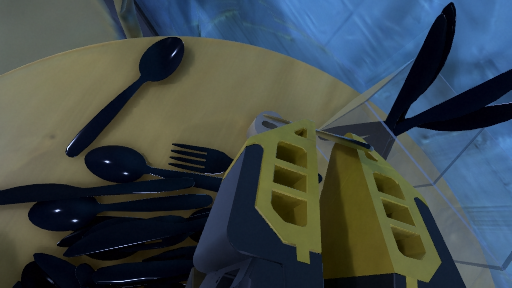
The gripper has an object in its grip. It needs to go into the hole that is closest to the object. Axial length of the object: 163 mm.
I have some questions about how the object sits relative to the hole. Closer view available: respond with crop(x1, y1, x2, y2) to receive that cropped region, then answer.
crop(220, 60, 320, 160)
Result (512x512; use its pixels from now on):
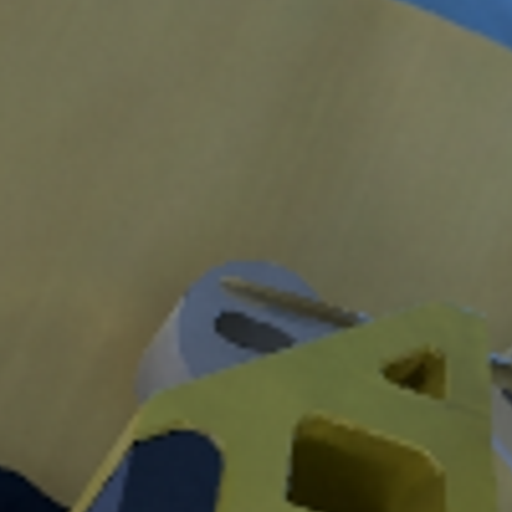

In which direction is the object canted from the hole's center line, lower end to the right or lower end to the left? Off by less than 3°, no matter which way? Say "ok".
ok

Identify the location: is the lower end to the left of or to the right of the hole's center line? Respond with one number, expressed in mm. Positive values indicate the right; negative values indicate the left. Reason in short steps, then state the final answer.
Lower end at (244, 294), hole at (256, 336)
Gap along the axis ≈ 18.6 mm
Pushed straight in, it lands at (215, 328)
Its miss has a component of 40.8 px to the left
Scale that way ≈ 5.86 px/mm
Offset = 40.8 / 5.86 = 7.0 mm
=> -7.0

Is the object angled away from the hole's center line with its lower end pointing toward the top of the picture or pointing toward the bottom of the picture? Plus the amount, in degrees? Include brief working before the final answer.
Lower end at (244, 294)
50 mm back along its center line: (325, 319)
If it were straight, that would be at (346, 170)
The difference has a component of 140.5 px toward the bottom of the picture
At about 7.59 px/mm, that's 140.5 / 7.59 = 18.5 mm
Its top leans asin(18.5 / 50) = 22° that way, so its lower end points toward the top of the picture
=> up, 22°
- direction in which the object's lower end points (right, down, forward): [-0.17, -0.15, 0.98]
